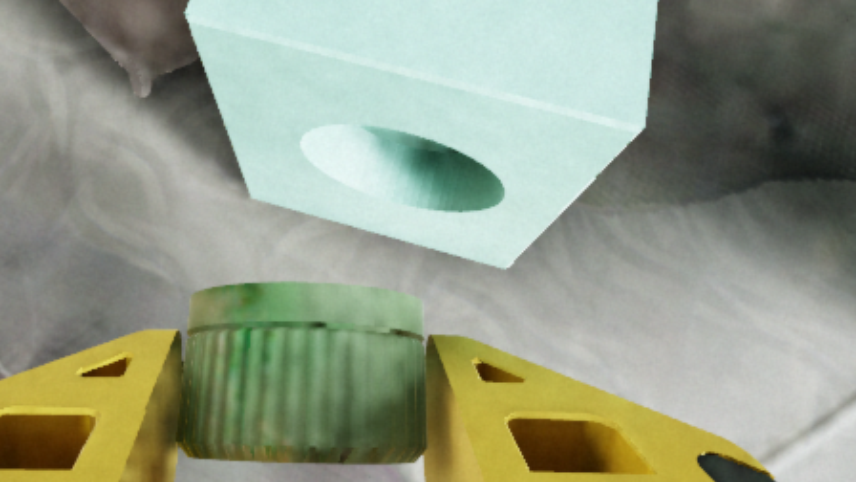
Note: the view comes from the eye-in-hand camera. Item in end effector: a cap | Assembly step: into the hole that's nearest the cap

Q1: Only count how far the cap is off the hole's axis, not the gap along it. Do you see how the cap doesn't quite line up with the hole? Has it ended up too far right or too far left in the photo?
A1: It's ended up too far left.
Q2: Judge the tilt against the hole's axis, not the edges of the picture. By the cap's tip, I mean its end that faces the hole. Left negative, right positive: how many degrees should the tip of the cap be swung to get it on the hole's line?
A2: 15°
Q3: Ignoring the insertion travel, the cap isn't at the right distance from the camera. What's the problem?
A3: It's too close to the camera.
